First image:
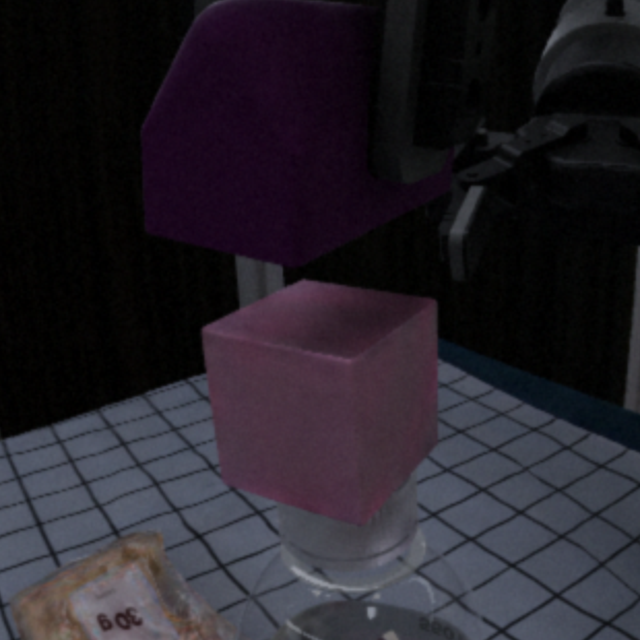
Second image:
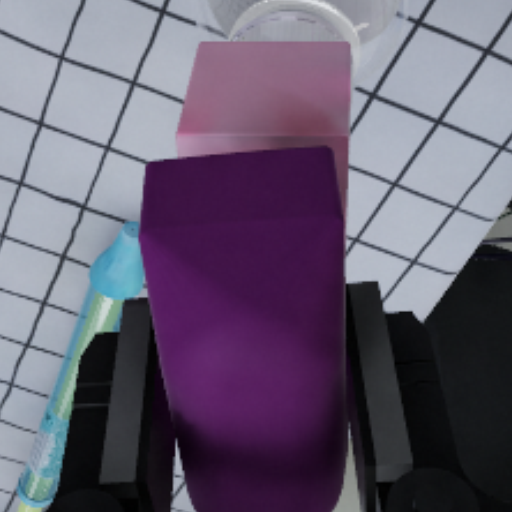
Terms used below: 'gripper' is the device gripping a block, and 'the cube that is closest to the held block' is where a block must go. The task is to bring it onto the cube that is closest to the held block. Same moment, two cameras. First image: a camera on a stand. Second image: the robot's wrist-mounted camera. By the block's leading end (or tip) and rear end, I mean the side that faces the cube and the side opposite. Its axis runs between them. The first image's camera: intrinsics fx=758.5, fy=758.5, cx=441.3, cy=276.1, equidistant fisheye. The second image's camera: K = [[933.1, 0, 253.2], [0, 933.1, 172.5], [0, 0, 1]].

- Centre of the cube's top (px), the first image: (323, 312)
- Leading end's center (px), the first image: (315, 207)
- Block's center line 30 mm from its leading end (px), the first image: (324, 46)
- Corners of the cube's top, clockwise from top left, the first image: (197, 327), (301, 276), (439, 296), (353, 359)
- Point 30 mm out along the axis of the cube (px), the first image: (317, 157)
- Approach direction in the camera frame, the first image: [0.00, 0.96, 0.29]
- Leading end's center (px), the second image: (252, 281)
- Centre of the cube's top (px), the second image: (263, 205)
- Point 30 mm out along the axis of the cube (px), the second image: (252, 319)
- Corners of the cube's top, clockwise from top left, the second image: (171, 134), (350, 136), (347, 270), (188, 266)
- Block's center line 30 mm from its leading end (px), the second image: (256, 420)
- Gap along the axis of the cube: 20.6 mm
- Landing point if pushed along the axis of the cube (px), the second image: (260, 206)
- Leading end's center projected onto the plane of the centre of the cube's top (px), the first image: (319, 311)
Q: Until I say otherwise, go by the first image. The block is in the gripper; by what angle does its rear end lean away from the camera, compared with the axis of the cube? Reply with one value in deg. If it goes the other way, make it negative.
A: -4
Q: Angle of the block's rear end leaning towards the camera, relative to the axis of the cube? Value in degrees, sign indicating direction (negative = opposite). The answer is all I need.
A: 4
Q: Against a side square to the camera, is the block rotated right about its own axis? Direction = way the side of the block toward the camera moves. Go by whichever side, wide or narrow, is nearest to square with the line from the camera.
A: No
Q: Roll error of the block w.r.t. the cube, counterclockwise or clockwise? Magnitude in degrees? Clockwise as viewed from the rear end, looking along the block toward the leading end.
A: Counterclockwise, 2 deg
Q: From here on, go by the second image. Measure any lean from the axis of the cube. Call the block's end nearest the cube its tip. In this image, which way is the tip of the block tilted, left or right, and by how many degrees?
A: Left, 6 degrees
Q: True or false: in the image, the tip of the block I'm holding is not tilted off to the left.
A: False
